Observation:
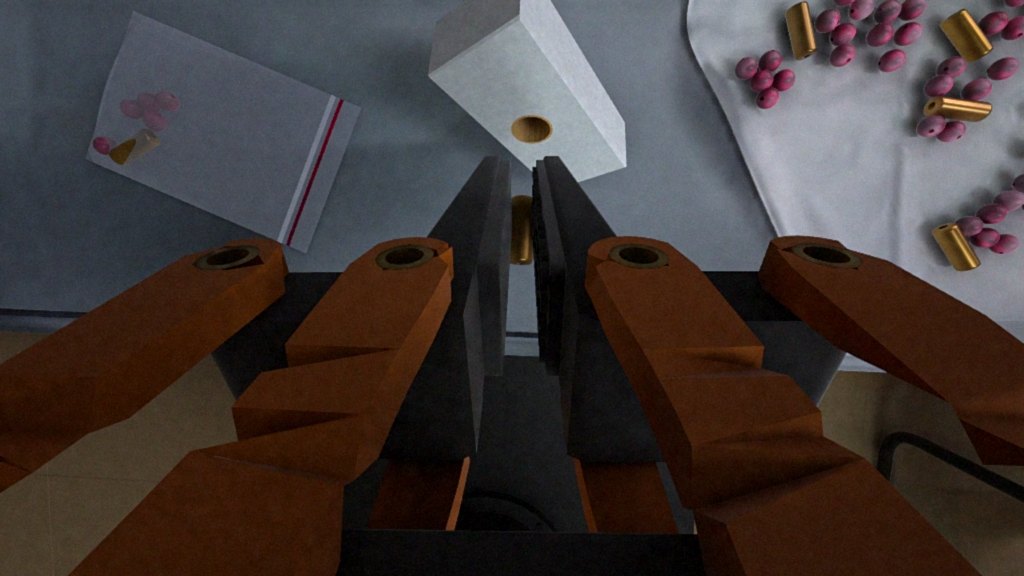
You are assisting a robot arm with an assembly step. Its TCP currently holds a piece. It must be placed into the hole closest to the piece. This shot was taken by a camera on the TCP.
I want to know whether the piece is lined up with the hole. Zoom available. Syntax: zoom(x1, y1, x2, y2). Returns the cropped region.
zoom(390, 20, 620, 250)
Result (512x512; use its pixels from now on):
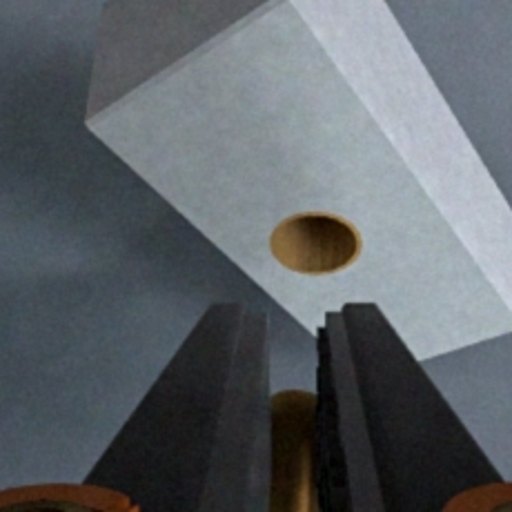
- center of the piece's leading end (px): (296, 395)
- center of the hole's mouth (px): (315, 244)
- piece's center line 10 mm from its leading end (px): (292, 471)
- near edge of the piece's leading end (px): (296, 387)
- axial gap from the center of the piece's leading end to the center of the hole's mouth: 21.5 mm
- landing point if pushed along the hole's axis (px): (303, 258)

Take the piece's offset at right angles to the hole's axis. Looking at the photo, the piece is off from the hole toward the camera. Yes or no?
No

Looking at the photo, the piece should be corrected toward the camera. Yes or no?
Yes

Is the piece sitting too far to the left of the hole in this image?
Yes

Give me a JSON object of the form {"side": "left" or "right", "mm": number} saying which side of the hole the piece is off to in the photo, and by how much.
{"side": "left", "mm": 1.6}

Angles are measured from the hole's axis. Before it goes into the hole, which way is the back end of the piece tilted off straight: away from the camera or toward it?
The back end is tilted 13.7° away from the camera.

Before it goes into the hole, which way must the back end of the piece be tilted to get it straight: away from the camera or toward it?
The back end must be tilted 13.7° toward the camera.
